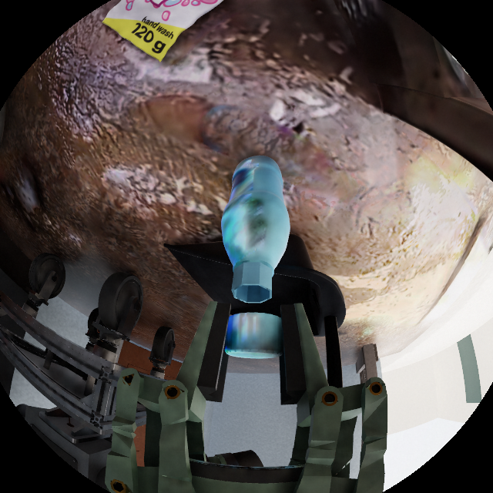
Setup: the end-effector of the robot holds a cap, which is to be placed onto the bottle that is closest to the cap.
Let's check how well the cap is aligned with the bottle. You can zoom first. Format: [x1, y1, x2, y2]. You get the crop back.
[200, 250, 330, 380]
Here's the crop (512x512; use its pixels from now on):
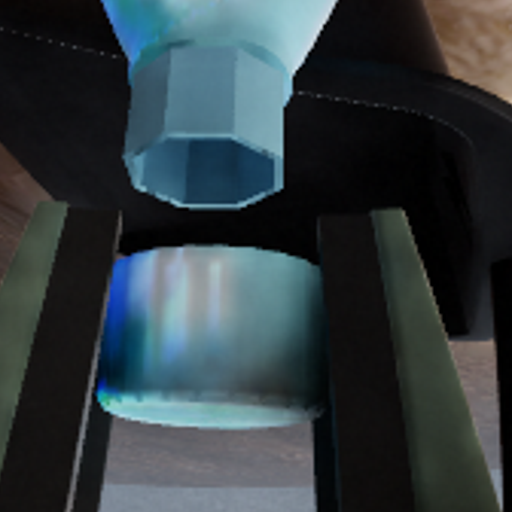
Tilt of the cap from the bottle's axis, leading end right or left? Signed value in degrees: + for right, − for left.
-1
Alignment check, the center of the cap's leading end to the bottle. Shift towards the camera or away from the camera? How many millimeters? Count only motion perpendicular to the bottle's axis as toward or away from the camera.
Away, 3 mm
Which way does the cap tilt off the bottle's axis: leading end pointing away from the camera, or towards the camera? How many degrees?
Towards, 4°
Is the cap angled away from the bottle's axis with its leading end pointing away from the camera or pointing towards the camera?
Towards
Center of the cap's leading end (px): x=217, y=281
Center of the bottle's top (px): x=204, y=173
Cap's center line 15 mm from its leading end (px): x=212, y=383
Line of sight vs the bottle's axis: 61°
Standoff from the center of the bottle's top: 20 mm
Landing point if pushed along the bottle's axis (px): x=223, y=164
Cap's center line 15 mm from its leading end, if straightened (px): x=210, y=382
